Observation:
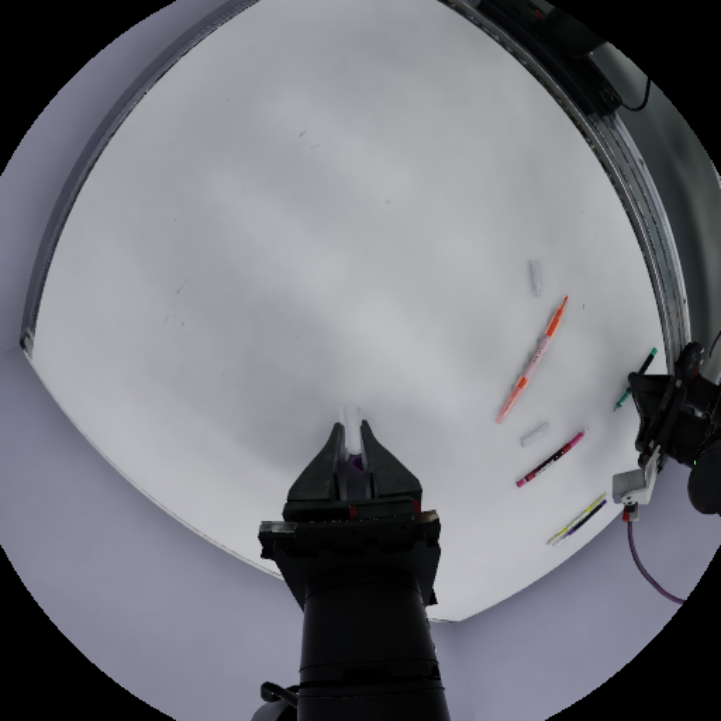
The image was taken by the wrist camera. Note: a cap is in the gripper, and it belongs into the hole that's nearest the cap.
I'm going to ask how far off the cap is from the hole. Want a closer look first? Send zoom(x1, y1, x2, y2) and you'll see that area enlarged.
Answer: zoom(290, 360, 440, 510)
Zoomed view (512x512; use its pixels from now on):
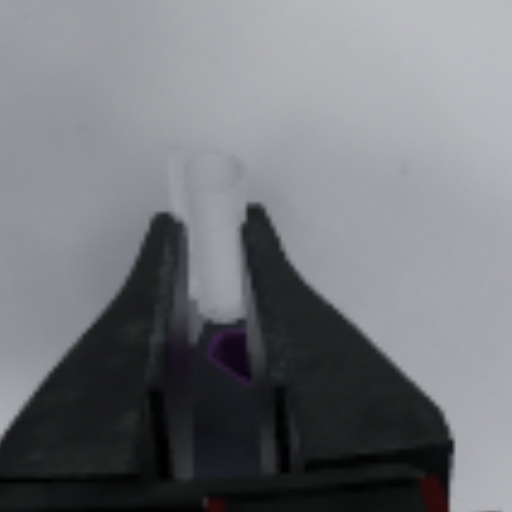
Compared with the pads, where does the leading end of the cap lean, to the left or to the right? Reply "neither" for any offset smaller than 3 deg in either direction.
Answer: neither
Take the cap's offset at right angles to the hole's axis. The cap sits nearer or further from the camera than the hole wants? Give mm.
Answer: Further, 2.1 mm.
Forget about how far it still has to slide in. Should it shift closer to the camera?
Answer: Yes
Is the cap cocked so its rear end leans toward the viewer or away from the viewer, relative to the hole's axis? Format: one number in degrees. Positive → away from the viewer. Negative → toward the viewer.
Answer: 0
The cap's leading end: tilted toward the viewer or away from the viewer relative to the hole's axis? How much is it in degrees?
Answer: 0 deg
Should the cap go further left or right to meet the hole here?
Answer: right
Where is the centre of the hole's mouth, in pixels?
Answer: (253, 355)
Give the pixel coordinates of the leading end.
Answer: (217, 300)
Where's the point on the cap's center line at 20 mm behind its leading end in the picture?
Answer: (211, 239)
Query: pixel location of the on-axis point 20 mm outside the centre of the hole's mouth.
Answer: (251, 301)
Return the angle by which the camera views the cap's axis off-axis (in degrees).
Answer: 38
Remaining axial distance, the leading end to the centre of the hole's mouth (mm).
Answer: 18.6 mm
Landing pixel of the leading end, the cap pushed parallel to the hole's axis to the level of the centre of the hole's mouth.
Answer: (221, 349)
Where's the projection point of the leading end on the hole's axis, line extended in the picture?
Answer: (251, 305)
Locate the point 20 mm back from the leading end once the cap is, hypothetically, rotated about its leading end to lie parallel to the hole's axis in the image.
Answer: (212, 239)
